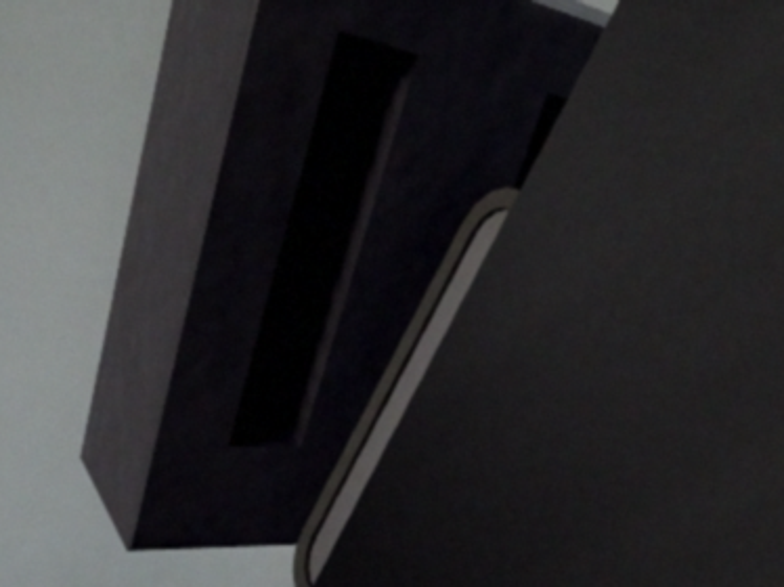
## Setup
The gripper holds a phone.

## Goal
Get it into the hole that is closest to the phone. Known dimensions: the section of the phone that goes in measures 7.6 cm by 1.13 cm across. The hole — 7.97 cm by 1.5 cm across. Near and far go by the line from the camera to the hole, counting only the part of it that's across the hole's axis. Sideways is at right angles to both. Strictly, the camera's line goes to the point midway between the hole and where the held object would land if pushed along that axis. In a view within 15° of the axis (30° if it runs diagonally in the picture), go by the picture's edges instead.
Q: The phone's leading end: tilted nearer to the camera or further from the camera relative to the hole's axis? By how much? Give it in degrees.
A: 1° further
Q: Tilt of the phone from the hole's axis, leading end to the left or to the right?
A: Left
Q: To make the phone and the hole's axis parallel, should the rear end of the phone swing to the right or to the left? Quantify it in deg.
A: 4° left
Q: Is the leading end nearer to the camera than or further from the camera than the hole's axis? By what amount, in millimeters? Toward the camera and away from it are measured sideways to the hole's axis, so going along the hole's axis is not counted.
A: 6 mm further
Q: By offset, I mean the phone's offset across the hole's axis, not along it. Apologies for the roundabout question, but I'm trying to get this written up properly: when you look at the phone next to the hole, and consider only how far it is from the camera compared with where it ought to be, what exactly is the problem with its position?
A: It's too far from the camera
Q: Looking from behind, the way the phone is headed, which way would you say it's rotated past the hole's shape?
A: Clockwise.
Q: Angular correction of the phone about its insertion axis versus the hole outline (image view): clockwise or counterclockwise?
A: counterclockwise
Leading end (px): (405, 390)
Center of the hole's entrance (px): (317, 262)
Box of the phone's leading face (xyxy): [290, 196, 525, 562]
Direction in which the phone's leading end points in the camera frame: [-0.60, -0.51, 0.62]
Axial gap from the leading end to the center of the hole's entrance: 35 mm
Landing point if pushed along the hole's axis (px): (322, 295)
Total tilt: 4°
